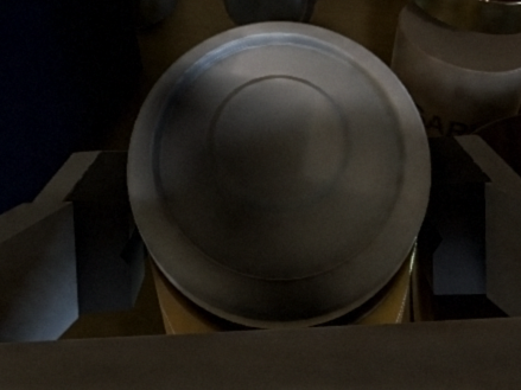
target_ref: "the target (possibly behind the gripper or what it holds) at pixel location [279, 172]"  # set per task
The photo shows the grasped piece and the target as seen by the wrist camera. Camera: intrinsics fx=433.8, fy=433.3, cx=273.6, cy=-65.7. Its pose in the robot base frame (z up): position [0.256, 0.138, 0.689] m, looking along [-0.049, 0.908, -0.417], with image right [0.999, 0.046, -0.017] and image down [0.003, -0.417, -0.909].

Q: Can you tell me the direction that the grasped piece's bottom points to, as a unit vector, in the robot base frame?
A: [-0.01, 0.19, -0.98]
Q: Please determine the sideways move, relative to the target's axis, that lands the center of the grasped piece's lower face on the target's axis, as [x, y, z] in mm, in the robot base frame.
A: [0.2, -0.2, 0.0]
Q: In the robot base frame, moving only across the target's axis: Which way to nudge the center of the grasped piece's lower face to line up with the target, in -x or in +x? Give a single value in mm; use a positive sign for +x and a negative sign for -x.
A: 0.2
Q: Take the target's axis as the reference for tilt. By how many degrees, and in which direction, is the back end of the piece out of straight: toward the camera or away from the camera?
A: 11°, toward the camera
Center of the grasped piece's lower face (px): (278, 143)
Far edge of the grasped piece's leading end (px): (276, 34)
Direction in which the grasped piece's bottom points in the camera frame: [0.01, 0.81, 0.58]
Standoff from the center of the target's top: 7.4 mm
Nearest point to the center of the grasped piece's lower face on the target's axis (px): (279, 143)
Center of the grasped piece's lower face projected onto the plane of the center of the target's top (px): (279, 171)
